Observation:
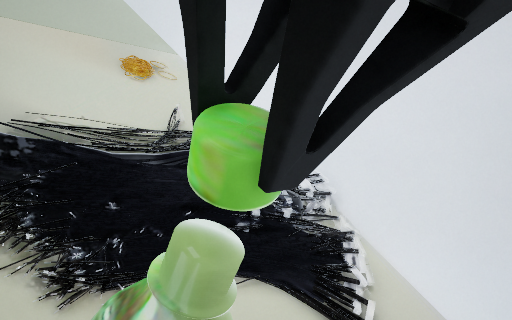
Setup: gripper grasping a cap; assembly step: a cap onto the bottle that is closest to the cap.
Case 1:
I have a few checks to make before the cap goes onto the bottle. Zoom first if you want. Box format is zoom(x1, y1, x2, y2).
zoom(130, 80, 340, 290)
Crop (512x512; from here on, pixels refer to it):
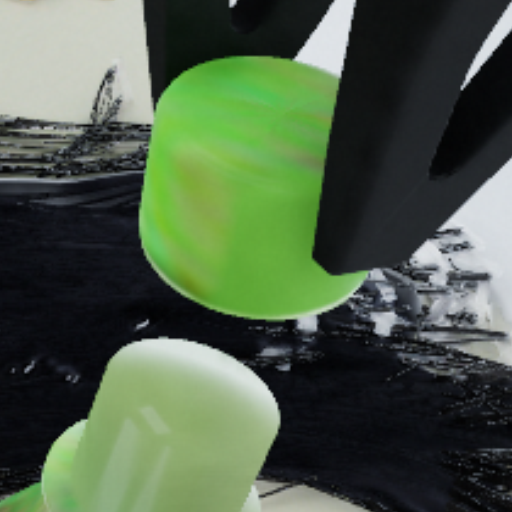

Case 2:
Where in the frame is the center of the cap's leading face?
[256, 239]

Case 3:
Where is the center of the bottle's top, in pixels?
[194, 394]

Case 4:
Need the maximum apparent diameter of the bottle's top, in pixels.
183 px

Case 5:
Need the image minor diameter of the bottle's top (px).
108 px

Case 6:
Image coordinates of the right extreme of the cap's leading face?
[370, 270]

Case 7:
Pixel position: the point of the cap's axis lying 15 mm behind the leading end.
[274, 143]

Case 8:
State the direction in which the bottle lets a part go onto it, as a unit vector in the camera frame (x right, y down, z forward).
[-0.36, 0.84, 0.40]

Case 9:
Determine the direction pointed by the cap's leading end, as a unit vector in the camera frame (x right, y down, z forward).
[-0.17, 0.79, 0.58]

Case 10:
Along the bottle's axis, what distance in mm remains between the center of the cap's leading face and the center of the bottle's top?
22.9 mm

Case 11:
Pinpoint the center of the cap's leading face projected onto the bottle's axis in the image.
[252, 253]

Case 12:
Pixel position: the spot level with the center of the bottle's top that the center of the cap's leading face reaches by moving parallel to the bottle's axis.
[199, 378]

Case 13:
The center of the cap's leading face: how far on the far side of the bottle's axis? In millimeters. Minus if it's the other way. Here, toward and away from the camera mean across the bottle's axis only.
3.8

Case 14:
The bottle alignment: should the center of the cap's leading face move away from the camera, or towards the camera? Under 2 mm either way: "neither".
Towards

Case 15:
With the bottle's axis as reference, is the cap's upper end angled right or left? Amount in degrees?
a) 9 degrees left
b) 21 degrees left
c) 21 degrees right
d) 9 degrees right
a

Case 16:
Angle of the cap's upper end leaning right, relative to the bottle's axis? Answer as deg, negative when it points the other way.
-9

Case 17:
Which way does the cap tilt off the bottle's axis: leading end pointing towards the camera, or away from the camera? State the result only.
Away

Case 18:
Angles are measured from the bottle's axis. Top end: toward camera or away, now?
toward
